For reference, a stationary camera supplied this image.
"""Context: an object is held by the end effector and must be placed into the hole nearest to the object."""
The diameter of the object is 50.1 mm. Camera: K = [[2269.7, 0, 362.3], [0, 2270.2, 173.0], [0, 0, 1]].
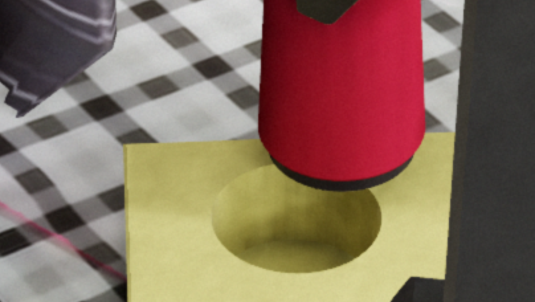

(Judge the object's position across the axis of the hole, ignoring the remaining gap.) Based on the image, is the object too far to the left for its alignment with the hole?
No

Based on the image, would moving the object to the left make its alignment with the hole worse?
No

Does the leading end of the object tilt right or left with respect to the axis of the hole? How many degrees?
1 deg right
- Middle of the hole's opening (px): (296, 216)

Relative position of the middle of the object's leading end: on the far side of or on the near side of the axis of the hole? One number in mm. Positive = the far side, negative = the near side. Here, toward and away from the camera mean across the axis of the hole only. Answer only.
20.0

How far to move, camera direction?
20.0 mm toward the camera.
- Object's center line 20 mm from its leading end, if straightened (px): (343, 93)
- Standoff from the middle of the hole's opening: 11.2 mm
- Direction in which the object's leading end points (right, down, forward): [-0.01, 0.77, 0.64]
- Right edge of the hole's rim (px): (381, 218)
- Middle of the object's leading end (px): (341, 146)
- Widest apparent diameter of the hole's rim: 171 px
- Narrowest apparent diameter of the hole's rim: 111 px
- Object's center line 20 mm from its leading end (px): (341, 93)
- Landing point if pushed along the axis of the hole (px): (340, 174)
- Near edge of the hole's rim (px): (294, 273)
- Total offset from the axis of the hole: 23.8 mm
